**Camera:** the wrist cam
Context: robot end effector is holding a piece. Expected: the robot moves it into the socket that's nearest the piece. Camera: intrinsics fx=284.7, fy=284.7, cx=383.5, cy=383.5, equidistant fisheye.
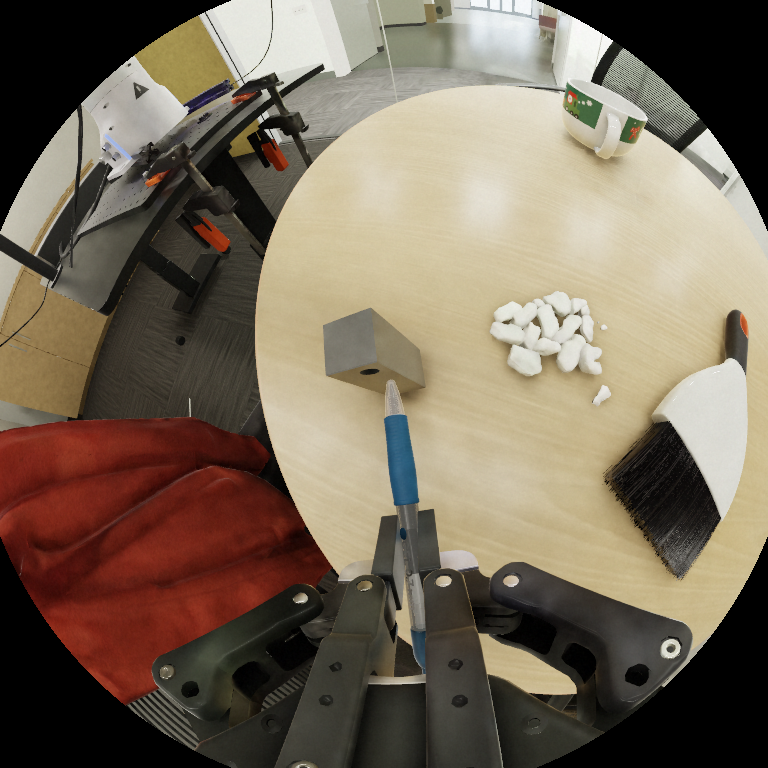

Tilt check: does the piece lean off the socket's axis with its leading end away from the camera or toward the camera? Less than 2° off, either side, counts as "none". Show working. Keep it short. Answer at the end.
If it were straight, the piece would be seen about 76° from end-on
It's seen about 66° from end-on
Its rear end leans 76 - 66 = 10° toward the camera, so its leading end points away from the camera
Final answer: away
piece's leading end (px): (390, 381)
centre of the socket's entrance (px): (369, 371)
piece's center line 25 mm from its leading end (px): (397, 431)
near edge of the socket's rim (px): (368, 368)
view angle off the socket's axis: 73°
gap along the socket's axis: 4.8 mm
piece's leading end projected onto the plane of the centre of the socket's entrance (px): (389, 371)
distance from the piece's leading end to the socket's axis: 9.9 mm
